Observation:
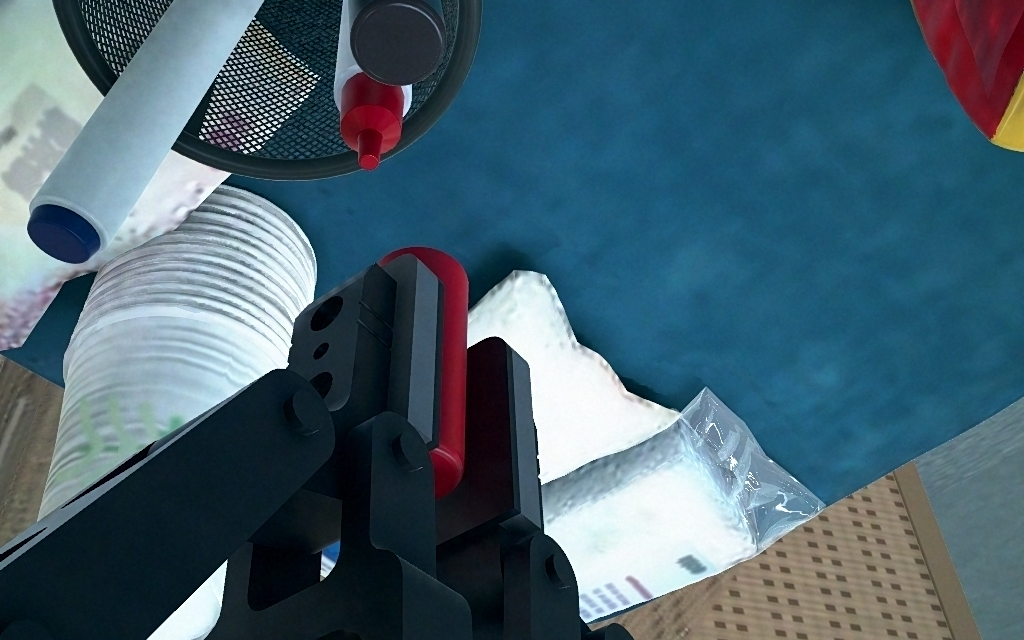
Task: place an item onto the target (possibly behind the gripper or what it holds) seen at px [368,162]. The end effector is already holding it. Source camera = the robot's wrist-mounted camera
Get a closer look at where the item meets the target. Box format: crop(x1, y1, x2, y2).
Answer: crop(260, 110, 530, 380)
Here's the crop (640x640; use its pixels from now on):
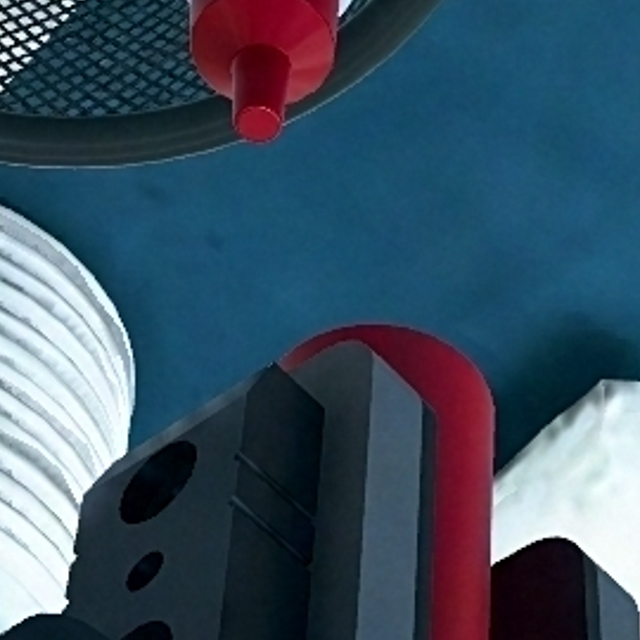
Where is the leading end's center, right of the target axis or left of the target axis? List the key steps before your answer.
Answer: Leading end at [376, 414], target at [257, 124]
Gap along the axis ≈ 33.0 mm
Pushed straight on, it lands at [386, 155]
Its miss has a component of 130.9 px right
Scale that way ≈ 12.13 px/mm
Offset = 130.9 / 12.13 = 10.8 mm
Answer: right
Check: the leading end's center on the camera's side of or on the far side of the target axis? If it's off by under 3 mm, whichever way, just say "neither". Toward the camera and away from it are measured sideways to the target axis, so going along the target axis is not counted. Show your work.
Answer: Leading end at [376, 414], target at [257, 124]
Gap along the axis ≈ 33.0 mm
Pushed straight on, it lands at [386, 155]
Its miss has a component of 19.4 px away from the camera
Scale that way ≈ 9.94 px/mm
Offset = 19.4 / 9.94 = 2.0 mm
Answer: neither
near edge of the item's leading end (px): [384, 321]
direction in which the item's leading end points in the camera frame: [-0.05, -0.67, 0.74]
